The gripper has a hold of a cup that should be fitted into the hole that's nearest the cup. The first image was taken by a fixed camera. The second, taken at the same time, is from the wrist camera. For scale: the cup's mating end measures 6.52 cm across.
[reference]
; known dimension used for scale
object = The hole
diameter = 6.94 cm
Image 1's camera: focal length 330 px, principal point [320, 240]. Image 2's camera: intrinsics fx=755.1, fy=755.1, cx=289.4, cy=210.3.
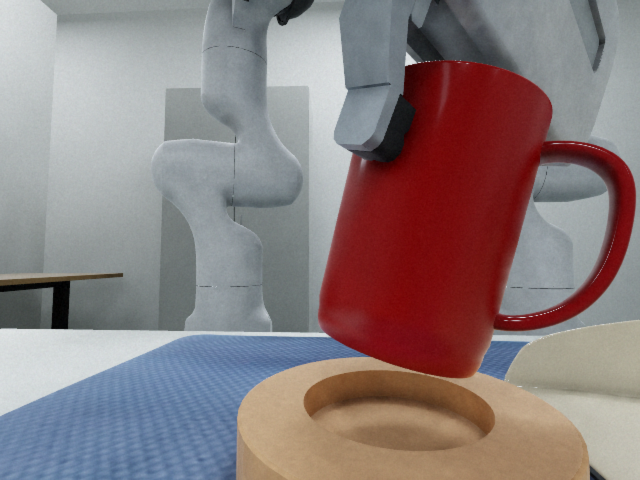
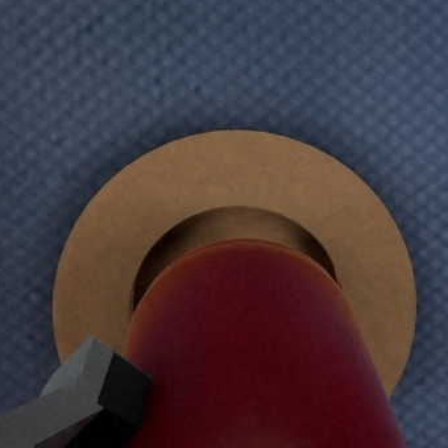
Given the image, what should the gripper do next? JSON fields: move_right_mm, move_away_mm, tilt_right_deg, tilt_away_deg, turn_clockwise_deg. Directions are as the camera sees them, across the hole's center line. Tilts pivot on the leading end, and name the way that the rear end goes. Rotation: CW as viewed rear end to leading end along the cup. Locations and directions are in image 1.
{"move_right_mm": 0.2, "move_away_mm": -1.1, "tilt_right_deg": -15, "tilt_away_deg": -2, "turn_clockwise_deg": 0}
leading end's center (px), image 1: [392, 343]
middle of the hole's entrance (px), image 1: [393, 399]
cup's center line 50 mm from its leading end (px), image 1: [423, 221]
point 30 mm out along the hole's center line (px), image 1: [392, 320]
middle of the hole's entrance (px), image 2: [238, 313]
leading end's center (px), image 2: [243, 330]
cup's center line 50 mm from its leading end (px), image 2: [249, 441]
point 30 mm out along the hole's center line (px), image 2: [239, 340]
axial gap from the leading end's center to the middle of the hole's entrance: 20.8 mm
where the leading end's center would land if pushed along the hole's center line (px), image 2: [241, 312]
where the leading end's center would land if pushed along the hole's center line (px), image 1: [392, 398]
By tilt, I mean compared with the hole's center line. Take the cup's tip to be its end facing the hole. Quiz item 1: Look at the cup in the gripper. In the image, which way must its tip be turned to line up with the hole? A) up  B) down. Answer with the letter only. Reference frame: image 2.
B
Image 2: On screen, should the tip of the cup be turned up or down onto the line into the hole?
down
